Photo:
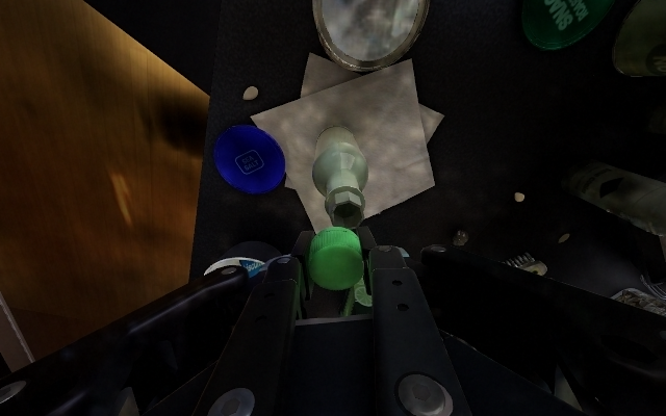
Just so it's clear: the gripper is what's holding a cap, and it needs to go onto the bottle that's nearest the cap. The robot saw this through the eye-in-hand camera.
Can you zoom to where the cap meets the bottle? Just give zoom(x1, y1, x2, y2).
zoom(280, 180, 400, 300)
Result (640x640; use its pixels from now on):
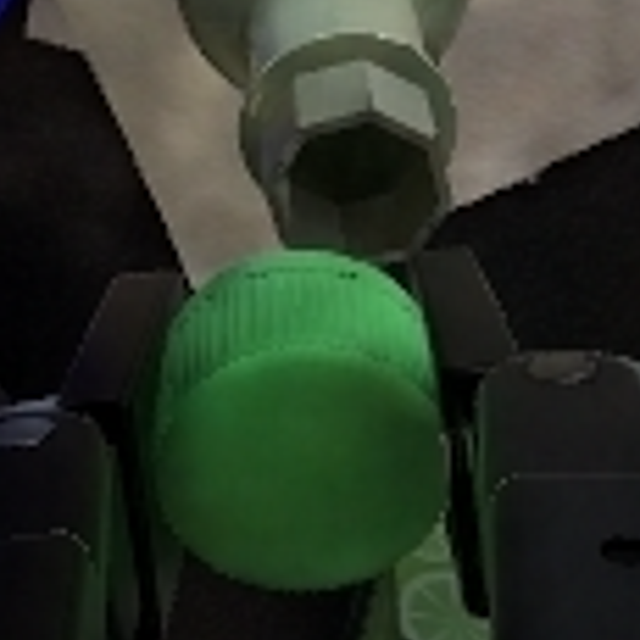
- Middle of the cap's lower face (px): (299, 372)
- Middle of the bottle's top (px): (358, 194)
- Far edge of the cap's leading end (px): (310, 485)
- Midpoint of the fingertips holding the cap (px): (305, 361)
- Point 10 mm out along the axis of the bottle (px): (365, 246)
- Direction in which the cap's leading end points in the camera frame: [-0.02, -0.38, 0.92]
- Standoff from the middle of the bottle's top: 24 mm
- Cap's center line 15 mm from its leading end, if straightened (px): (304, 489)
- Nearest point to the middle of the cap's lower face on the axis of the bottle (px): (375, 328)
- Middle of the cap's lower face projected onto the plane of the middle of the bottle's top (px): (294, 233)

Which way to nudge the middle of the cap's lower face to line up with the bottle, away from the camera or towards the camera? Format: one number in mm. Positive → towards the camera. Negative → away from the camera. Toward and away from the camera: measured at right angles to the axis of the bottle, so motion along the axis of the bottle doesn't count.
4

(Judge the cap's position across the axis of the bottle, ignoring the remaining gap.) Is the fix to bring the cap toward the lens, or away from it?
Toward the lens, 4 mm.
